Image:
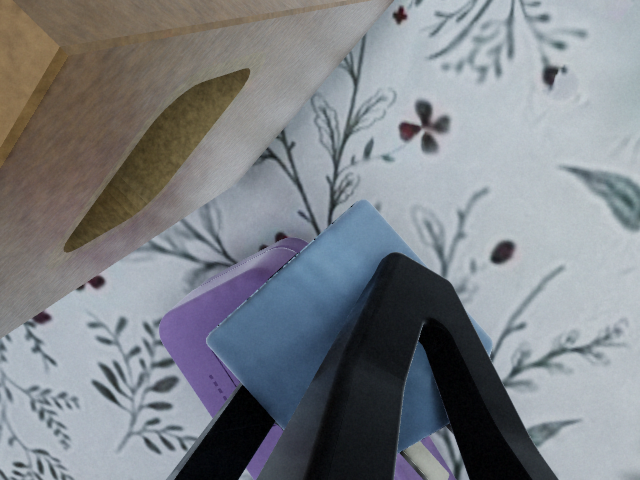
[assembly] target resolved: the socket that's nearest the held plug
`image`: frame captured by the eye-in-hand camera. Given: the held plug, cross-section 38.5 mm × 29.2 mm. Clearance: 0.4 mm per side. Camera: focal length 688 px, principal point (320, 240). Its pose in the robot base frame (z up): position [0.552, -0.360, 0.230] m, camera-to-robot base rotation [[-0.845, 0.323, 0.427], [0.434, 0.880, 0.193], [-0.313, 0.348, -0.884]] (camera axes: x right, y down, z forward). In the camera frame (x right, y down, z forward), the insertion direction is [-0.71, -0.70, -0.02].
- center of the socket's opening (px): (159, 160)
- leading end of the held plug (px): (282, 266)
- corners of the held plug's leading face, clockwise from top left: (189, 349), (313, 237), (372, 185), (260, 286)
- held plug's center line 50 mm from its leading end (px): (451, 455)
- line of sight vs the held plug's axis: 90°
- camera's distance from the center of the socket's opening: 11.9 cm
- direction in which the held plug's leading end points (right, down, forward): [-0.67, -0.75, 0.00]
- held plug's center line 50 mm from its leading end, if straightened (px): (462, 442)
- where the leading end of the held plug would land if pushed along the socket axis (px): (182, 168)

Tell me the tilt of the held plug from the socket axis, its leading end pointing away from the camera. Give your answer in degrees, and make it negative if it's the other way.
1

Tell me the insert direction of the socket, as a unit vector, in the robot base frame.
[0.37, -0.93, 0.00]

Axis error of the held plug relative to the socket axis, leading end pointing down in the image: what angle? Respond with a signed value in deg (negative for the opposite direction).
-4

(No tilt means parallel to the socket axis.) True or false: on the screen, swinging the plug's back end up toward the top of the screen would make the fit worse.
False

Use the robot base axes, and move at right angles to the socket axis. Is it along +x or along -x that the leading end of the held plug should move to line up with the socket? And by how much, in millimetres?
-x, 8 mm

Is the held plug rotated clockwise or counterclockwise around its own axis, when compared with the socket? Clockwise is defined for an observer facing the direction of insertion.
counterclockwise

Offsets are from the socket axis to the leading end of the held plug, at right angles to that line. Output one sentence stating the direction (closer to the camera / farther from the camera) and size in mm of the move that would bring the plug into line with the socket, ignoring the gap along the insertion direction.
Move it 19 mm closer to the camera.

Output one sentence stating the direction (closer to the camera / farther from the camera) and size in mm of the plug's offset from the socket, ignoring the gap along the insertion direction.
The plug is 19 mm farther from the camera.

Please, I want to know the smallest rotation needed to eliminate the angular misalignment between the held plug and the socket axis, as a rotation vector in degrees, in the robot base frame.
[-2, -1, 3]

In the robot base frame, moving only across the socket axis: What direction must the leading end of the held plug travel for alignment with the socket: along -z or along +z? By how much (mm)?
+z, 17 mm

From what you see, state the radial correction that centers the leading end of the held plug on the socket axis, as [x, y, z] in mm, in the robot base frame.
[-8.0, -3.1, 17.3]

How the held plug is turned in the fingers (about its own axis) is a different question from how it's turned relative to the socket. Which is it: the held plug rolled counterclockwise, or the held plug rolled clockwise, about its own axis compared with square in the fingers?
clockwise
